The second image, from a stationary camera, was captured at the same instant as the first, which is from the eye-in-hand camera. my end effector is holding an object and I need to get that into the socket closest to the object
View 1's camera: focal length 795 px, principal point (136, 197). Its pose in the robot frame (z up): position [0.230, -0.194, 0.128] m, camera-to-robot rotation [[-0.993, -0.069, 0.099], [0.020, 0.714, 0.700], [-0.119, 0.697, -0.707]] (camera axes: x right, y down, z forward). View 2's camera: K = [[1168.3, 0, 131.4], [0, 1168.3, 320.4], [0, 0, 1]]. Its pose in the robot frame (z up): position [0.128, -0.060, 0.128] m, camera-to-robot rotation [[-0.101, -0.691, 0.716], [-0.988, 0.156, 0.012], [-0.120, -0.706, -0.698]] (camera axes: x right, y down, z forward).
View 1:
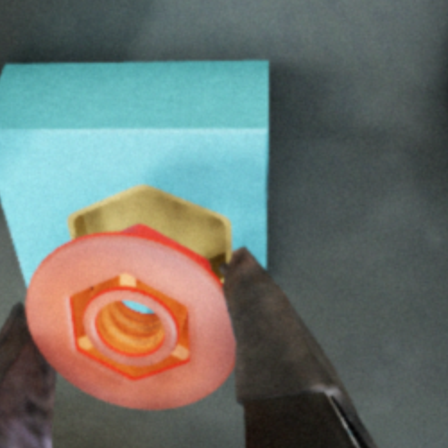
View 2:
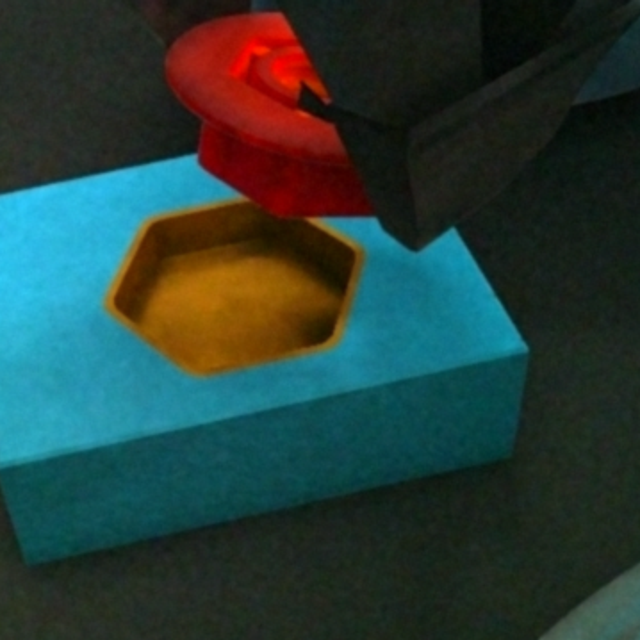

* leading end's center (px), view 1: (145, 286)
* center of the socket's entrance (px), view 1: (151, 248)
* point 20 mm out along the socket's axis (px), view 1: (139, 329)
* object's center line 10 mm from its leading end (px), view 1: (132, 321)
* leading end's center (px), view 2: (303, 166)
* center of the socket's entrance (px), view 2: (234, 277)
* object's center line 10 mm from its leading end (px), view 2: (320, 92)
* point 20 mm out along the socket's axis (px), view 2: (225, 157)
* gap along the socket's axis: 17.5 mm
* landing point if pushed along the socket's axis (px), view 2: (305, 270)
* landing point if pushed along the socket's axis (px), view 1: (155, 217)

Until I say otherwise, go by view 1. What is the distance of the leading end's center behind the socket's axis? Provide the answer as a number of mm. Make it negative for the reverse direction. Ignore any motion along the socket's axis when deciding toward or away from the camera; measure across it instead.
-9.4

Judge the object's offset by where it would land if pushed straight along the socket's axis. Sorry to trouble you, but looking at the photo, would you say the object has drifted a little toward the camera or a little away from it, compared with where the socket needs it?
toward

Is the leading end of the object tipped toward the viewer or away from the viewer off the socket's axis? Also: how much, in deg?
away, 13 deg

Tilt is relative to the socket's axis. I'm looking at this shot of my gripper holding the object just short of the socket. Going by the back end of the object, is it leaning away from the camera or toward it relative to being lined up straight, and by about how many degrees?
Toward the camera, 13°

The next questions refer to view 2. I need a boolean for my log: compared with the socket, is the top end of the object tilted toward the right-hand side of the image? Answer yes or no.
yes

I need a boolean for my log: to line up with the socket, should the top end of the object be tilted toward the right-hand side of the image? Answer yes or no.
no

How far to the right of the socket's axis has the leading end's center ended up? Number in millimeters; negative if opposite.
9.4

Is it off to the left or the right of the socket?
right
